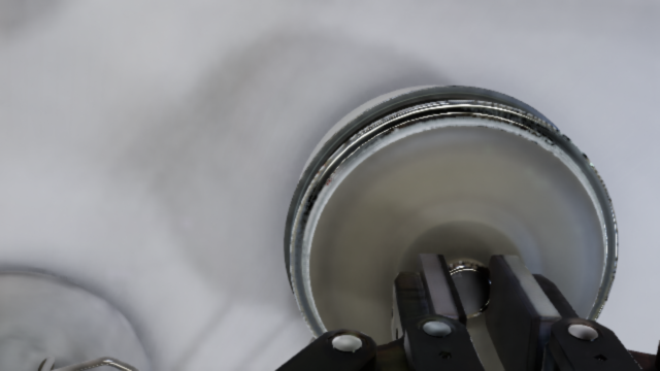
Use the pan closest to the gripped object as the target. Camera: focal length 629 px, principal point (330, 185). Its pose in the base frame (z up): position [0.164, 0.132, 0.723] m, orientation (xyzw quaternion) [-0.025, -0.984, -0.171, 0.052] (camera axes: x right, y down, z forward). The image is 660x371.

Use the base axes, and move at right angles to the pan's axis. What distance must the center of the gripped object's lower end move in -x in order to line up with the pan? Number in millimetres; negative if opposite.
0.6
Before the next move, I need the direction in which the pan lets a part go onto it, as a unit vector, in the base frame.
[0.00, 0.00, -1.00]
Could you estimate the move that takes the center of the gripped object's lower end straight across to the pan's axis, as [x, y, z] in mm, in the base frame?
[-0.6, 0.1, 0.0]
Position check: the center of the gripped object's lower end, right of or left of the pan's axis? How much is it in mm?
left, 0.6 mm
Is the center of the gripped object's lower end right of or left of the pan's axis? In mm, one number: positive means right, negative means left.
-0.6
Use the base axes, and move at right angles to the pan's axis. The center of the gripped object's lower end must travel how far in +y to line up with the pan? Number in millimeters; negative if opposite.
0.1
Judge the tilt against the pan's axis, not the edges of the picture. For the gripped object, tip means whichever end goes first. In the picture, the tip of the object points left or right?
right
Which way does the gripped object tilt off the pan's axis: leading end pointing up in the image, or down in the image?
down
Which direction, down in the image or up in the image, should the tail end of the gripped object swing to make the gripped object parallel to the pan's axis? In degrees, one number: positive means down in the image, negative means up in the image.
3
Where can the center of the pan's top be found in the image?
(440, 241)
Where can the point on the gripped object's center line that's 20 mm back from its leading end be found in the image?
(465, 292)
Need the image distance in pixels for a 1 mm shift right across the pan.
3.1
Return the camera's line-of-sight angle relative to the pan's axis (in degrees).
30°
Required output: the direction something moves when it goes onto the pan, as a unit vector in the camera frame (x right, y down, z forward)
[-0.11, -0.33, 0.94]
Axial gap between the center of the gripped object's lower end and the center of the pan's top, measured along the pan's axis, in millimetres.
14.1 mm
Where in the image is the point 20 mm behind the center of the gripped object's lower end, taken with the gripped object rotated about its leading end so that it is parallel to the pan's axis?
(474, 295)
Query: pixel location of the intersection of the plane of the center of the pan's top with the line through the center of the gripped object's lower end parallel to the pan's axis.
(439, 241)
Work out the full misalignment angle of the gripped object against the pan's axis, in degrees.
8°
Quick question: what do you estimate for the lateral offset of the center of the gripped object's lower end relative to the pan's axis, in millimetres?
0.6 mm
